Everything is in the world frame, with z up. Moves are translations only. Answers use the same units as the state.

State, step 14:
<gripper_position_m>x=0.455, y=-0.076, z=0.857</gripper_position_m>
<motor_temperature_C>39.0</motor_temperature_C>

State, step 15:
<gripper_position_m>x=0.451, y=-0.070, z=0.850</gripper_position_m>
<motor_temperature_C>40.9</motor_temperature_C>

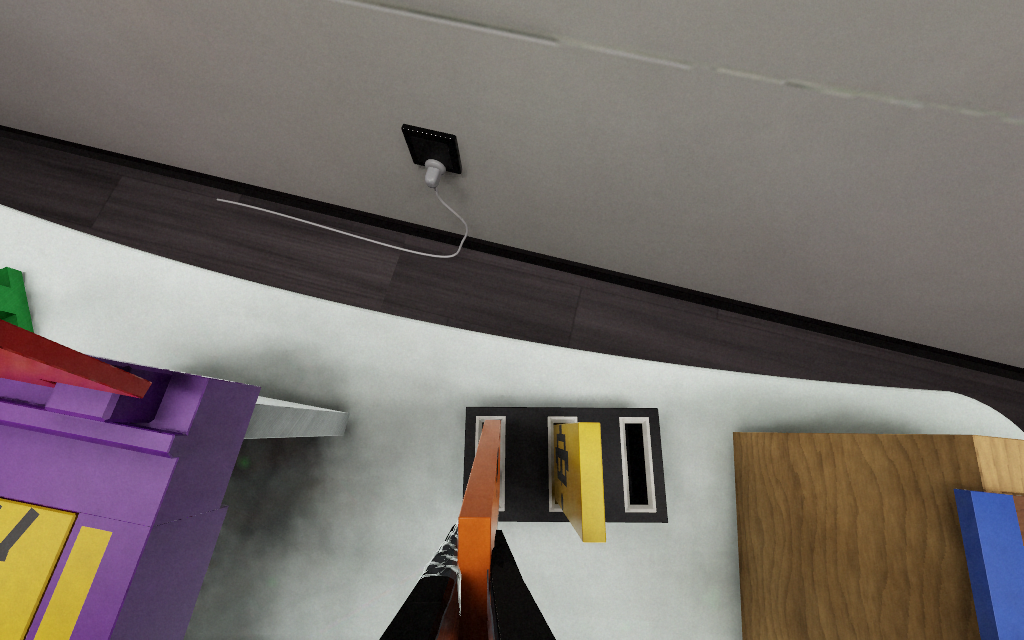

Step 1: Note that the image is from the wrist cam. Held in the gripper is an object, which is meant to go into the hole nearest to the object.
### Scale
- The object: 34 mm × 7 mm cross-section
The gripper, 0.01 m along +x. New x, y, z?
x=0.461, y=-0.070, z=0.850

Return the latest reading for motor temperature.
40.9 C

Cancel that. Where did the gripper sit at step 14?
x=0.455, y=-0.076, z=0.857
